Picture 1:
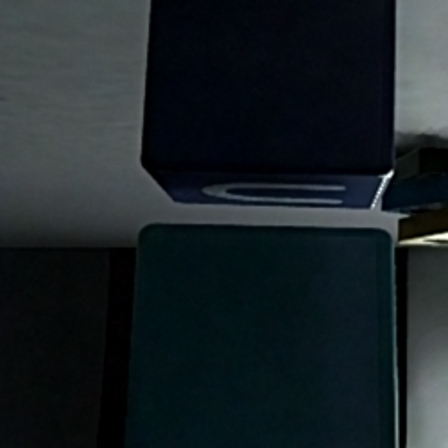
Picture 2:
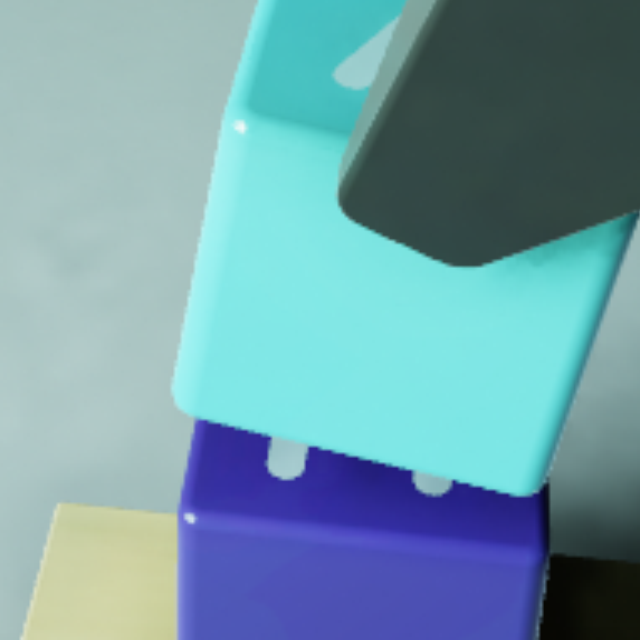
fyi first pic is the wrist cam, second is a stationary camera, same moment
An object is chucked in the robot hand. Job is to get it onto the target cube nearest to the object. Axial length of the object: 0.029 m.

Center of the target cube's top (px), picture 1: [270, 192]
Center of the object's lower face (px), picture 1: [265, 251]
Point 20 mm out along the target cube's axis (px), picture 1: [264, 352]
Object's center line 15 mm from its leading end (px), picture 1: [262, 372]
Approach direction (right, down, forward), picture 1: [0.04, -0.98, 0.19]
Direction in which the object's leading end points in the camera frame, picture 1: [0.02, -0.95, 0.32]
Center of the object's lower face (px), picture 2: [373, 334]
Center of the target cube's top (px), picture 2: [372, 405]
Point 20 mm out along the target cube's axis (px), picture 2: [387, 217]
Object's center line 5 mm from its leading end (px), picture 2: [385, 289]
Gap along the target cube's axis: 0.75 cm
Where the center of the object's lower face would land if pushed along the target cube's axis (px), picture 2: [368, 402]
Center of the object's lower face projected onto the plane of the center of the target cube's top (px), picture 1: [267, 192]

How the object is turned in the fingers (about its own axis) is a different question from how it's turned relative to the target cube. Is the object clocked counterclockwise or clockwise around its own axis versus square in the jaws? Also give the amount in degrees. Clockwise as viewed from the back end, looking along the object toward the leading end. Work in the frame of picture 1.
3.4° clockwise

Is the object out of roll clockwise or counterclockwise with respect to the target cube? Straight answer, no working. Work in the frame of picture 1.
Clockwise

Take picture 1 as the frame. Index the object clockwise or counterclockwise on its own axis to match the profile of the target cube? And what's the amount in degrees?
2.8° counterclockwise

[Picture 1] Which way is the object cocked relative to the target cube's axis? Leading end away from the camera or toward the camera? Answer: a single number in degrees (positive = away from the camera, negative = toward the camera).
+7.9

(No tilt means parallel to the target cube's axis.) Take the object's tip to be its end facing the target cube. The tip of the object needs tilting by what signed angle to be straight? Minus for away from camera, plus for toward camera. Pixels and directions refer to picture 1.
+7.9°

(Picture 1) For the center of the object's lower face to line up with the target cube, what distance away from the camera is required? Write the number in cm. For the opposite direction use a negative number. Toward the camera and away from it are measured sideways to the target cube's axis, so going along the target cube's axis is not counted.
-0.04

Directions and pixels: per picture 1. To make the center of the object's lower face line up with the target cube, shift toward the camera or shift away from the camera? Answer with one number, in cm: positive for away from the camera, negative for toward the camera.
-0.04
